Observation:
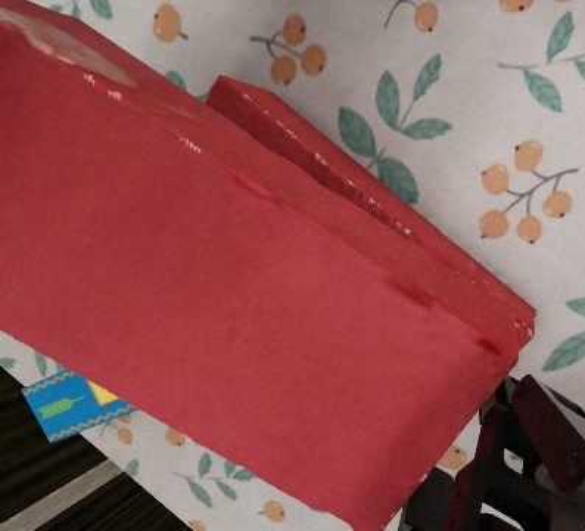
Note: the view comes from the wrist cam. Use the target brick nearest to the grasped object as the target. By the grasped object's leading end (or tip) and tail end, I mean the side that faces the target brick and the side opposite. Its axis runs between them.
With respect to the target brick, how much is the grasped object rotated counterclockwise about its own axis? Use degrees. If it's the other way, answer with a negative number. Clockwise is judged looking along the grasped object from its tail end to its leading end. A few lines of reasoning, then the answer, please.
Across its leading end, its midline runs from x=33, y=128 to x=452, y=393
Matched to the target brick, that would run from x=37, y=116 to x=445, y=402
So it's rolled about 3° counterclockwise
So: 3
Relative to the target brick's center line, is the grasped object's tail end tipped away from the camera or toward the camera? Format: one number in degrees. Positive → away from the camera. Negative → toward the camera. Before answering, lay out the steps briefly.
If it were straight, the grasped object would be seen about 41° from end-on
It's seen about 35° from end-on
Its tail end leans 41 - 35 = 6° toward the camera, so its leading end points away from the camera
So: -6
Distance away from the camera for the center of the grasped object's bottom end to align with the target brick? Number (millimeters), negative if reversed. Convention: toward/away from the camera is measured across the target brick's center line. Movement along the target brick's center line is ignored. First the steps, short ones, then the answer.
Leading end at x=256, y=269, target brick at x=321, y=275
Gap along the axis ≈ 43.9 mm
Pushed straight on, it lands at x=307, y=255
Its miss has a component of 6.6 px away from the camera
Scale that way ≈ 1.46 px/mm
Offset = 6.6 / 1.46 = 4.5 mm
So: -4.5
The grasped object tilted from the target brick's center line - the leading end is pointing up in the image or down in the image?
Up
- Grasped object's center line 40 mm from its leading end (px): x=200, y=297
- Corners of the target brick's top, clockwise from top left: x=217, y=70, x=536, y=335, x=417, y=464, x=139, y=224
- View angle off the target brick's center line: 34°
